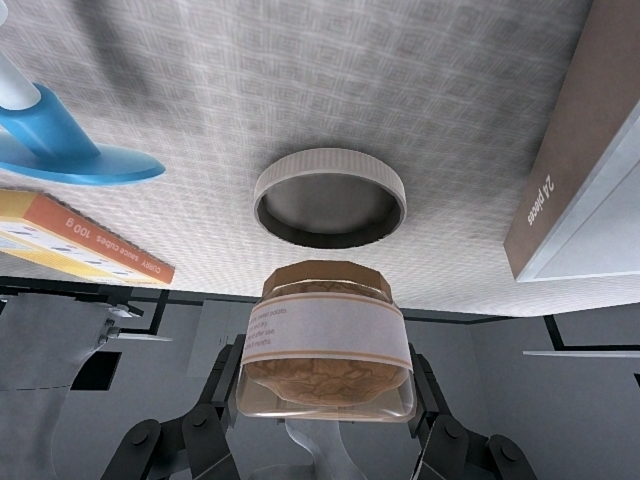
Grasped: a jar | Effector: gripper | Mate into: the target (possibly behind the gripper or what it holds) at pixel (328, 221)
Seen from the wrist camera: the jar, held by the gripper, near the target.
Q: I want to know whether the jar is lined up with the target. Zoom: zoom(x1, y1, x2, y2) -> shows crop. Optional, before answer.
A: zoom(120, 60, 510, 450)
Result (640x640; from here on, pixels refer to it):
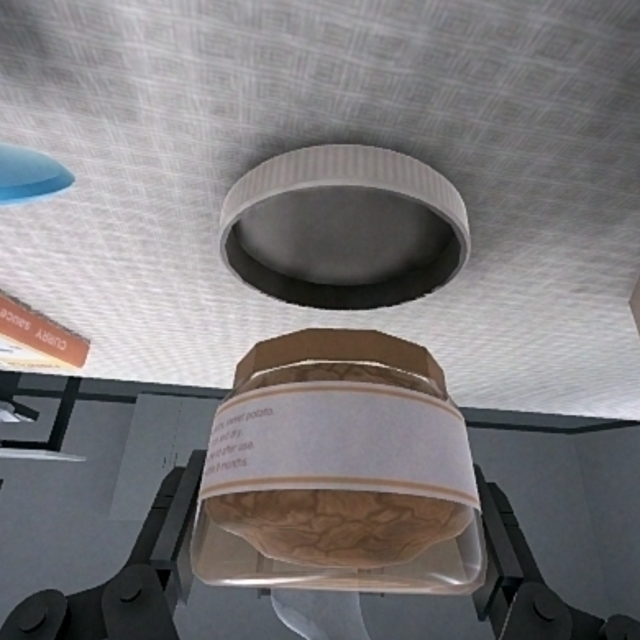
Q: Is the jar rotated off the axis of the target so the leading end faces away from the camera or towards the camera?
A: Away
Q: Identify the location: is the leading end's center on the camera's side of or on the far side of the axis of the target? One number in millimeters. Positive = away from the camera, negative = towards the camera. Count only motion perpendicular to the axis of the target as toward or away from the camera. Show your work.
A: Leading end at (339, 379), target at (341, 264)
Gap along the axis ≈ 31.7 mm
Pushed straight in, it lands at (340, 302)
Its miss has a component of 37.8 px away from the camera
Scale that way ≈ 1.21 px/mm
Offset = 37.8 / 1.21 = 31.2 mm
Final answer: +31.2
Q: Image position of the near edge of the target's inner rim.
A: (343, 187)
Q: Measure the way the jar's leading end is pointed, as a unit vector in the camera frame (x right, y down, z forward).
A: [0.03, -0.81, 0.59]
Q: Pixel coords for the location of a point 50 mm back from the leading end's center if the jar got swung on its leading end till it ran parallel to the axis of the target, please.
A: (335, 533)
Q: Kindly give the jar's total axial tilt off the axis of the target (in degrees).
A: 10°
